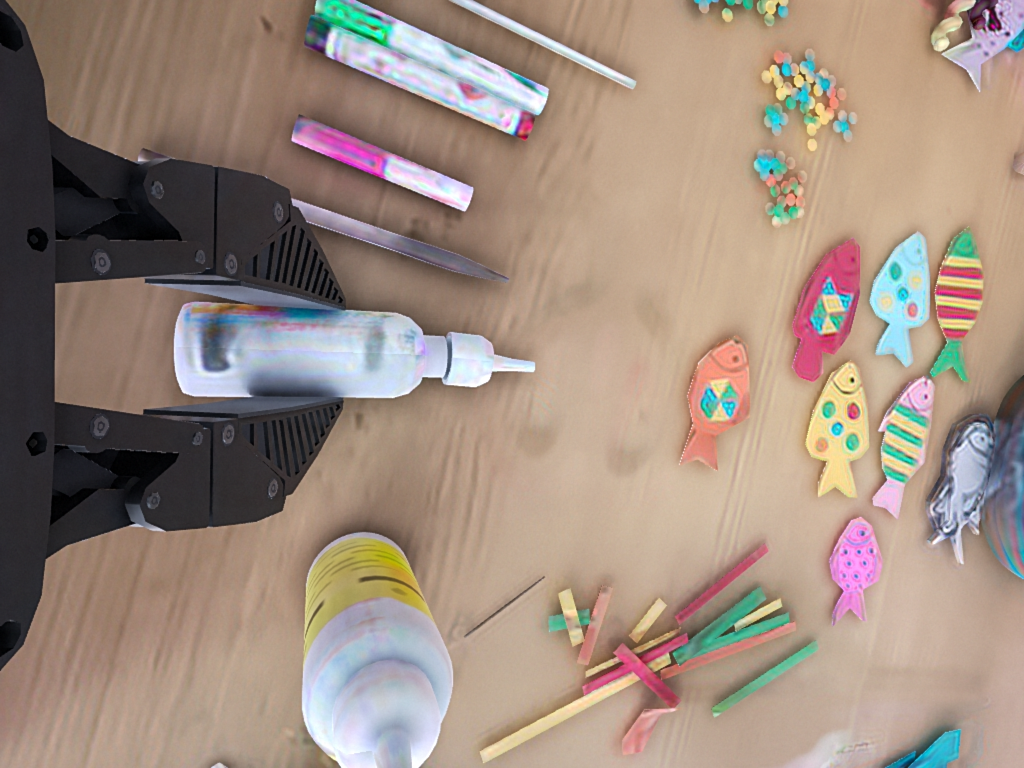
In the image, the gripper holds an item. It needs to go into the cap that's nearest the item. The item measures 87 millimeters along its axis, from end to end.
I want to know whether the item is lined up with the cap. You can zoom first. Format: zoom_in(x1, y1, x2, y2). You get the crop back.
zoom_in(290, 260, 480, 450)
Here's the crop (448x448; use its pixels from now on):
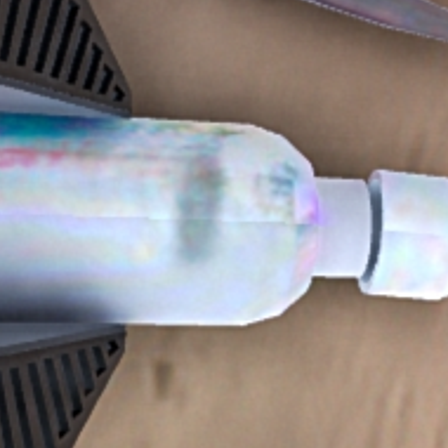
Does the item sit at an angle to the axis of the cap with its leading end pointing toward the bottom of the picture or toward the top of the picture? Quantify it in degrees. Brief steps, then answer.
Leading end at (359,228)
50 mm back along its center line: (26,218)
If it were straight, that would be at (28,193)
The difference has a component of 24.0 px toward the bottom of the picture
At about 6.78 px/mm, that's 24.0 / 6.78 = 3.5 mm
Its back end leans asin(3.5 / 50) = 4° that way, so its leading end points toward the top of the picture
Final answer: 4° up
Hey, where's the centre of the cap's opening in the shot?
(370,231)
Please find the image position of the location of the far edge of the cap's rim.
(359,230)
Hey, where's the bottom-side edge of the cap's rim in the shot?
(364,283)
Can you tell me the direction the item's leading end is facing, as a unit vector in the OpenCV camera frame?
[0.94, 0.01, 0.34]
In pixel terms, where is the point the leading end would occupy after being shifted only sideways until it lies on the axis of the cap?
(359,230)
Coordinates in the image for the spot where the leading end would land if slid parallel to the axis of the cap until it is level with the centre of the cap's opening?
(370,229)
